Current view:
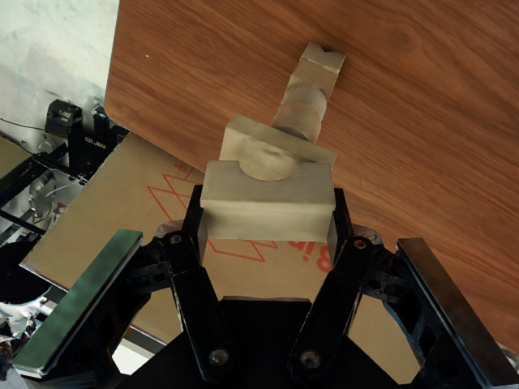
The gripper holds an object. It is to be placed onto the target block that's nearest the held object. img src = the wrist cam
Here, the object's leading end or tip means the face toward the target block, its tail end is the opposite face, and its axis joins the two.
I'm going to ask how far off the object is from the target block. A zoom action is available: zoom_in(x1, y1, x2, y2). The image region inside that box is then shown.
zoom_in(210, 40, 430, 260)
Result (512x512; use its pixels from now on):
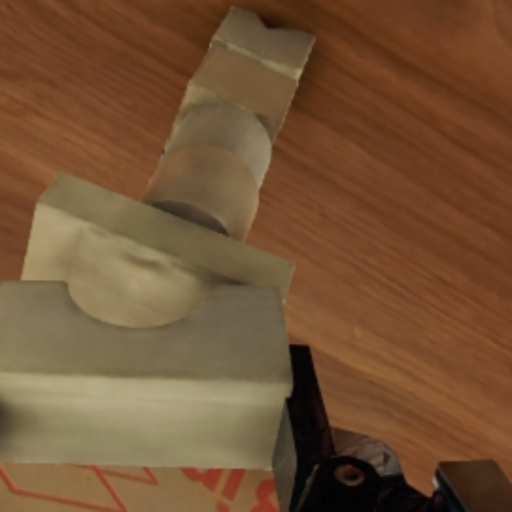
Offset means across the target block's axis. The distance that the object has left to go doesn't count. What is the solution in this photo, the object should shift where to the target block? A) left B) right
A
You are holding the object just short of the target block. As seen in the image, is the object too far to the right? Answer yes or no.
Yes
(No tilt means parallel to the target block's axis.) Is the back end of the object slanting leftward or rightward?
It slants rightward.
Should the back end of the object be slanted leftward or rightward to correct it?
It should be slanted leftward.
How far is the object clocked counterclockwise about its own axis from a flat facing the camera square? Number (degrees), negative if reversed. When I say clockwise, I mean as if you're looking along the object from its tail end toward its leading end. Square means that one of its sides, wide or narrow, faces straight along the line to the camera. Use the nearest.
0
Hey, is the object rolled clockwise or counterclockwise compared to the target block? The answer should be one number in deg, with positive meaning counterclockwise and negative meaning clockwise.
+13
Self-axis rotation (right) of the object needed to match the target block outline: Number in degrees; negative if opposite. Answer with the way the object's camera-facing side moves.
+13
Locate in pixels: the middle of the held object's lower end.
(136, 327)
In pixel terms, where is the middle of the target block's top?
(143, 296)
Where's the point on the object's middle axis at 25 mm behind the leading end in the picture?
(133, 413)
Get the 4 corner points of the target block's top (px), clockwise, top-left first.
(35, 199), (287, 299), (243, 386), (15, 293)
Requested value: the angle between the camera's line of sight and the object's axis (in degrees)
45 degrees
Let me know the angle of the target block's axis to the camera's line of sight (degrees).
40 degrees
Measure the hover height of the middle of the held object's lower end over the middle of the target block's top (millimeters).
12 mm
